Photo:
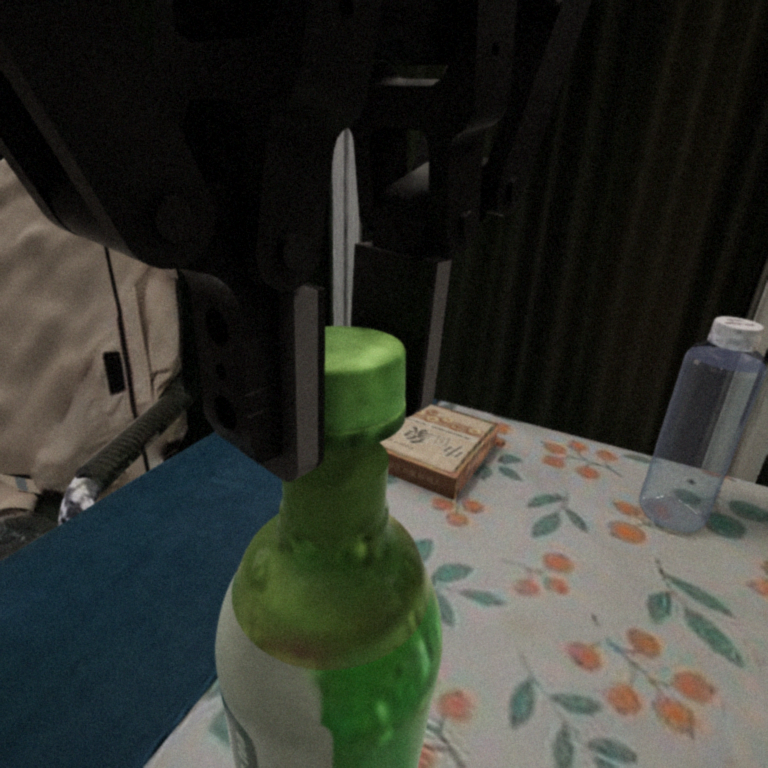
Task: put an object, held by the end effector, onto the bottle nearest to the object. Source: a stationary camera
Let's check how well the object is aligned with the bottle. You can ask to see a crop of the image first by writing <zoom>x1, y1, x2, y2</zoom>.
<zoom>180, 260, 460, 540</zoom>
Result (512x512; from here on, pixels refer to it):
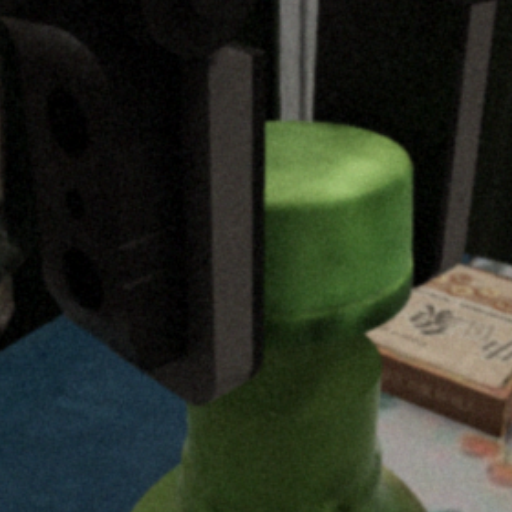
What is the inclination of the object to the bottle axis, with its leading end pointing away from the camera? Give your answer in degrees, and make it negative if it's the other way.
-2.6
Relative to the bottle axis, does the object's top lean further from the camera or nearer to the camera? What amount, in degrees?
Further, 2.6 degrees
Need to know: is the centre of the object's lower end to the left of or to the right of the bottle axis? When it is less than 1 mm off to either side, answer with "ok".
ok
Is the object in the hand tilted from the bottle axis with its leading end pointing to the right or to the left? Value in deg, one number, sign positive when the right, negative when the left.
2.4
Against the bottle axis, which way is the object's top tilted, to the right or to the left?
Left
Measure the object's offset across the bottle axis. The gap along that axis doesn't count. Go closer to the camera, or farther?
Farther.
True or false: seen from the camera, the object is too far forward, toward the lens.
True
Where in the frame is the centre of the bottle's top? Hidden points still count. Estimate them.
[285, 358]
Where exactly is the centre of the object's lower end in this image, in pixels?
[287, 286]
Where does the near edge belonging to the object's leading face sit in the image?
[286, 349]
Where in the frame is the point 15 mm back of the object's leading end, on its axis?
[284, 170]
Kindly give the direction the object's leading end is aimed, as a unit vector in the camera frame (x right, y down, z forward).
[-0.01, 0.92, 0.39]
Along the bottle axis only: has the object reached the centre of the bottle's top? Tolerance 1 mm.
No
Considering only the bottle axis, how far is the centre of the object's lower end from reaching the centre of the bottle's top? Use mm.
11.8 mm
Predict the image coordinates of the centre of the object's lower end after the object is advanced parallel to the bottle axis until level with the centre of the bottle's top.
[286, 367]
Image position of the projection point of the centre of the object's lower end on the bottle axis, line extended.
[286, 278]
